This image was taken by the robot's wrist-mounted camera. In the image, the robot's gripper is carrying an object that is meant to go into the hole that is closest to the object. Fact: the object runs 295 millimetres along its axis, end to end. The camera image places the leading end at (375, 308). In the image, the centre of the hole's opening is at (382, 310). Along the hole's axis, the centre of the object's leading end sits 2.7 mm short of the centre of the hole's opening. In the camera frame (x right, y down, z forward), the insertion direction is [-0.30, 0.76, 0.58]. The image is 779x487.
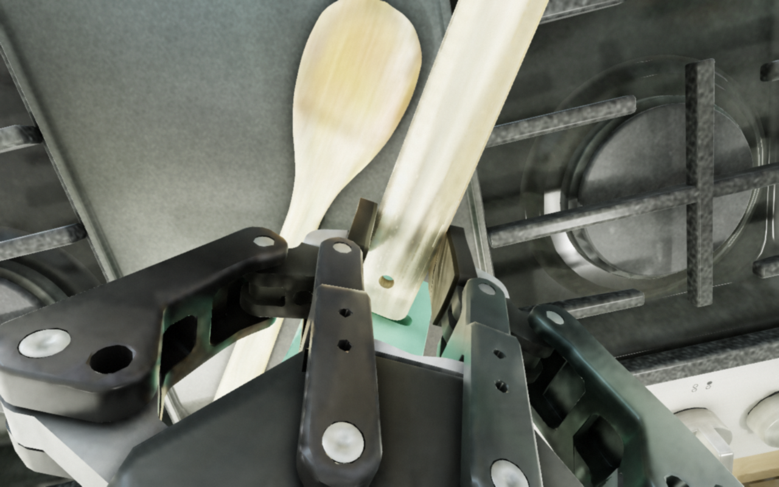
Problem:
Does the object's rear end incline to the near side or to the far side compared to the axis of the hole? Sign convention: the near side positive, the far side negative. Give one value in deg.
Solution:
-1
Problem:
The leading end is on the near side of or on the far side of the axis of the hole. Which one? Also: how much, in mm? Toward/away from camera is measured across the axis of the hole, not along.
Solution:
Near side, 3.4 mm
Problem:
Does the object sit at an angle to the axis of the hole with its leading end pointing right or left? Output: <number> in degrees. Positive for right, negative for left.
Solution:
1
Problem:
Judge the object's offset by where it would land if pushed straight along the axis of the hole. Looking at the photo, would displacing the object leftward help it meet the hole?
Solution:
No
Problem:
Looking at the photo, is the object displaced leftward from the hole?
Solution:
Yes
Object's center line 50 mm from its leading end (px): (413, 214)
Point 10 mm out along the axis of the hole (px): (389, 295)
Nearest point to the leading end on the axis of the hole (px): (384, 306)
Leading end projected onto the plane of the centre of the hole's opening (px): (373, 312)
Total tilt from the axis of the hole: 1 degree
